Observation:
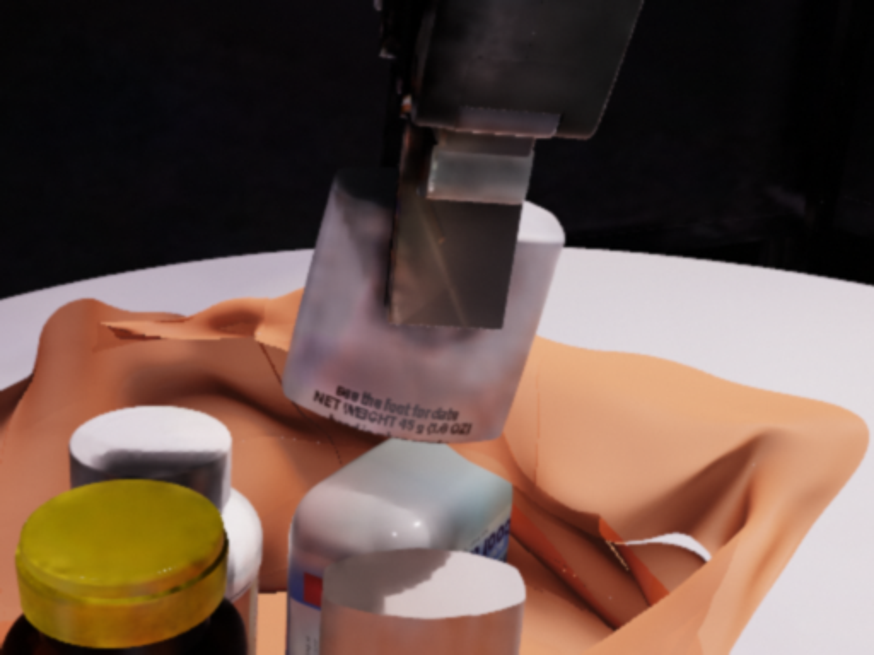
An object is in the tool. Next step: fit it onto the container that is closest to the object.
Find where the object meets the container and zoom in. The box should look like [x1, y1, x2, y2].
[190, 200, 600, 610]
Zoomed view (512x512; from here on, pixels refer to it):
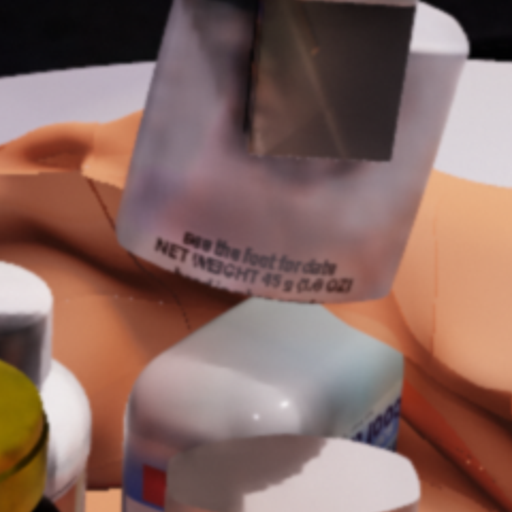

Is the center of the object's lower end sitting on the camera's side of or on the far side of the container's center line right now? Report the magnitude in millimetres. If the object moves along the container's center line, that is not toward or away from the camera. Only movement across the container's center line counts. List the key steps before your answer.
Lower end at (254, 250), container at (293, 475)
Gap along the axis ≈ 30.6 mm
Pushed straight on, it lands at (243, 410)
Its miss has a component of 60.3 px away from the camera
Scale that way ≈ 3.25 px/mm
Offset = 60.3 / 3.25 = 18.6 mm
=> far side, 18.6 mm

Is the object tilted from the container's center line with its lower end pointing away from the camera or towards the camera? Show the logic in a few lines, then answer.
If it were straight, the object would be seen about 65° from end-on
It's seen about 61° from end-on
Its rear end leans 65 - 61 = 4° towards the camera, so its lower end points away from the camera
=> away

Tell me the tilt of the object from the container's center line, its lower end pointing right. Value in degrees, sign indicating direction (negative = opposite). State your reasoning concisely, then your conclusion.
Lower end at (254, 250)
10 mm back along its center line: (269, 198)
If it were straight, that would be at (258, 194)
The difference has a component of 11.5 px right
At about 6.17 px/mm, that's 11.5 / 6.17 = 1.9 mm
Its rear end leans asin(1.9 / 10) = 11° that way, so its lower end points left
=> -11
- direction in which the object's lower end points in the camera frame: [-0.26, 0.87, 0.42]
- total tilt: 12°
